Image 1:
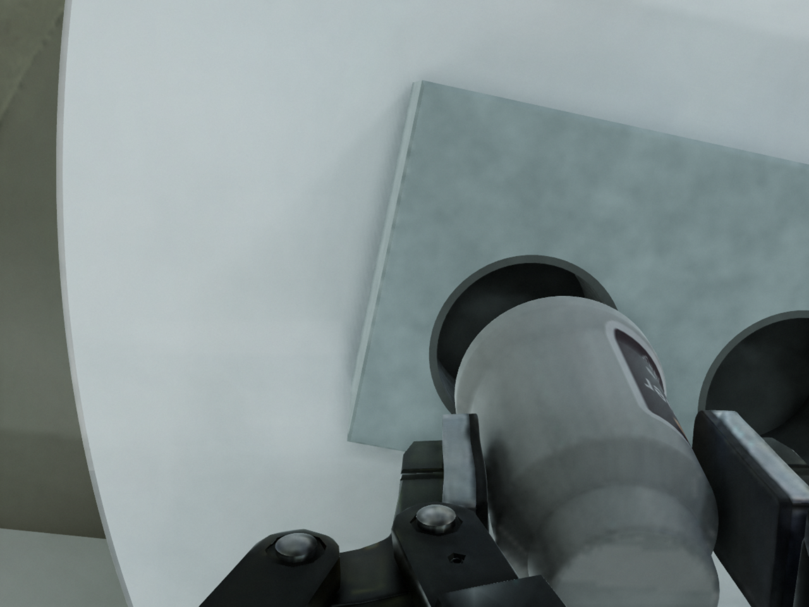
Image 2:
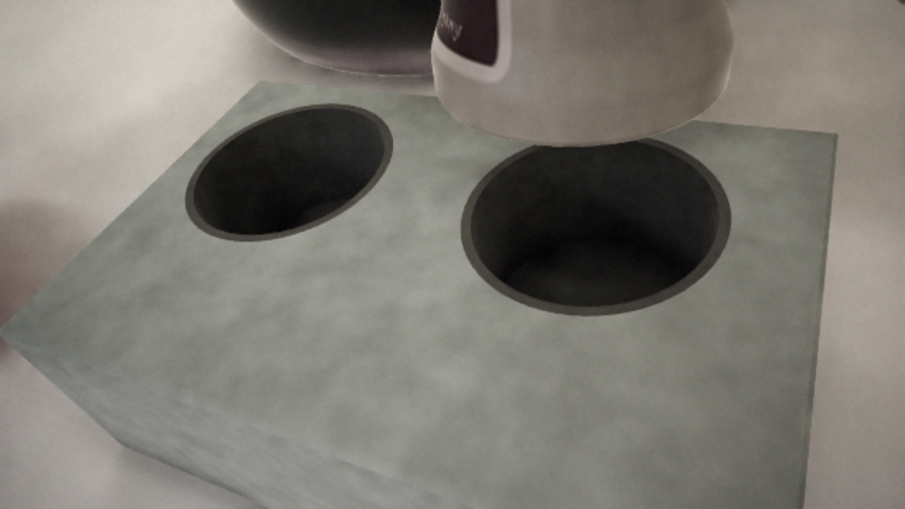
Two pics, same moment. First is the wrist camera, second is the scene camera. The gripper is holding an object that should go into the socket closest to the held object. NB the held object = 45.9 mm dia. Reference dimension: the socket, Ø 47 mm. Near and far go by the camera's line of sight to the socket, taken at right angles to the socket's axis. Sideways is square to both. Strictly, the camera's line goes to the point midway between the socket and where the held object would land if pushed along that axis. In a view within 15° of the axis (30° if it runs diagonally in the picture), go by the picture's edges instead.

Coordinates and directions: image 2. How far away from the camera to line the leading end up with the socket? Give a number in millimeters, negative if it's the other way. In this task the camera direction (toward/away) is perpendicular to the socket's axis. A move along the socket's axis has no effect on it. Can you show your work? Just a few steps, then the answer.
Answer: Image 2: leading end at (576, 77), socket at (589, 212)
Image 1: leading end at (555, 389), socket at (527, 352)
Let g be the gap along the axis, d the offset away from image 2's camera, and s the offset to the right in image 2
s ≈ -1.2 mm
In image 2 it looks 21.8 mm out along the axis: 0.73 g + 0.68 d = 21.8
In image 1 it looks 10.5 mm out along the axis: 0.34 g + 0.85 d - 0.4 s = 10.5
Solving: g = 30.1 mm, d = -0.3 mm
=> 0.3
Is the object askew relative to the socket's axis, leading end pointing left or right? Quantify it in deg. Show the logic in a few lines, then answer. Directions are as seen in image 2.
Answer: Leading end at (576, 77)
10 mm back along its center line: (578, 15)
If it were straight, that would be at (573, 18)
The difference has a component of 4.4 px right
At about 6.78 px/mm, that's 4.4 / 6.78 = 0.6 mm
Its back end leans asin(0.6 / 10) = 3° that way, so its leading end points left
=> left, 3°
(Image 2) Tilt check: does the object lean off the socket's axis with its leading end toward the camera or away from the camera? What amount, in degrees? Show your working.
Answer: If it were straight, the object would be seen about 58° from end-on
It's seen about 65° from end-on
Its back end leans 65 - 58 = 7° away from the camera, so its leading end points toward the camera
=> toward, 7°
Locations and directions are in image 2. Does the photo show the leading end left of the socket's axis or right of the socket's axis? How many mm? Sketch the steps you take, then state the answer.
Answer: Leading end at (576, 77), socket at (589, 212)
Gap along the axis ≈ 30.0 mm
Pushed straight in, it lands at (583, 213)
Its miss has a component of 6.5 px left
Scale that way ≈ 5.28 px/mm
Offset = 6.5 / 5.28 = 1.2 mm
=> left, 1.2 mm
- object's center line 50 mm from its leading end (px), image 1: (599, 521)
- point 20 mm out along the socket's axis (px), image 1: (541, 377)
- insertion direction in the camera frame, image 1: [-0.04, -0.24, 0.97]
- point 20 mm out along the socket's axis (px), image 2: (586, 126)
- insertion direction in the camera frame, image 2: [0.18, 0.69, 0.71]
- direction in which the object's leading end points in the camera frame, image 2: [0.10, 0.77, 0.63]
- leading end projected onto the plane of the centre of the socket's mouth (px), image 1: (531, 351)
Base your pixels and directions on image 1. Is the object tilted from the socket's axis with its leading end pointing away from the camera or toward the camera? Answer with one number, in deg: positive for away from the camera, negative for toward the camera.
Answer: -4
